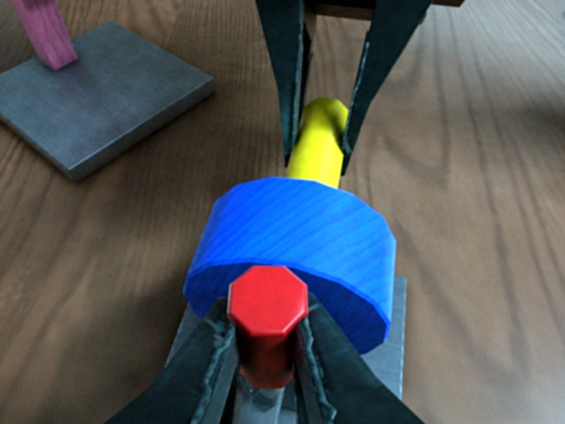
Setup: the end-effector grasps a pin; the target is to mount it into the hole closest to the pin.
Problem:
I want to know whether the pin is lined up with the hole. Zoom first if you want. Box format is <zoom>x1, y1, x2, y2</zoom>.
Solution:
<zoom>240, 324, 340, 424</zoom>
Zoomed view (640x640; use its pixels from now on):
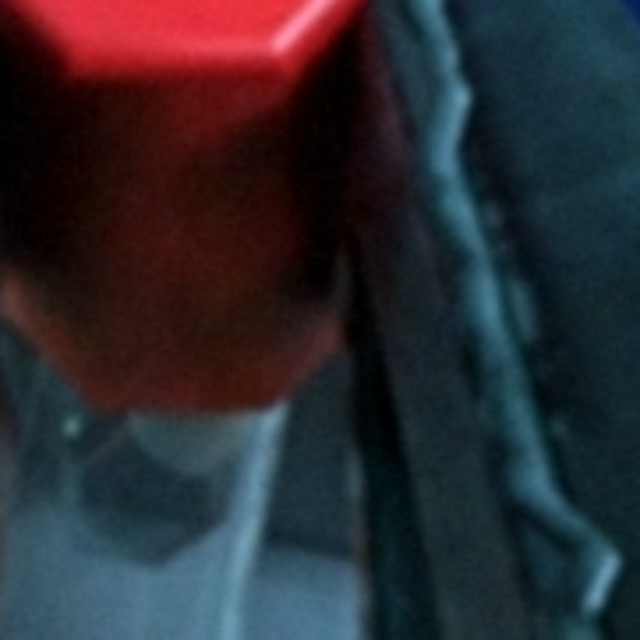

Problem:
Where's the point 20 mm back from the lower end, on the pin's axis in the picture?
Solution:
(190, 284)

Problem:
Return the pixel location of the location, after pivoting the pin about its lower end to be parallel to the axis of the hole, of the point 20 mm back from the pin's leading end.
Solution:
(185, 301)

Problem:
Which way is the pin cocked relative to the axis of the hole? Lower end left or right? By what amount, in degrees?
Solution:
1° left

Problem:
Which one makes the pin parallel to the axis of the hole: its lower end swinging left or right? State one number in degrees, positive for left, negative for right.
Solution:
-1

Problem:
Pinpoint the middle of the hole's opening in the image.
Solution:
(139, 456)

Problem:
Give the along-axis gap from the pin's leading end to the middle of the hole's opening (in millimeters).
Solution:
2.1

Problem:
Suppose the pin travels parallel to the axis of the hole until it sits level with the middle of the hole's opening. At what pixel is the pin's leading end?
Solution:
(194, 460)

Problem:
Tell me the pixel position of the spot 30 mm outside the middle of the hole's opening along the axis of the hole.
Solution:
(114, 227)

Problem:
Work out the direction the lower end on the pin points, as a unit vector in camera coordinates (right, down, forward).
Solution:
[-0.01, 0.64, 0.77]

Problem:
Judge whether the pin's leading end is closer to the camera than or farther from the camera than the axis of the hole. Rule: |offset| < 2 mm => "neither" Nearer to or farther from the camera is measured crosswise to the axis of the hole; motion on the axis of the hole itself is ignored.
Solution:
neither

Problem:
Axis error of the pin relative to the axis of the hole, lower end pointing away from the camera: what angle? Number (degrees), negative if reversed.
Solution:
-2

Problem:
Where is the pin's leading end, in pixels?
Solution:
(193, 447)
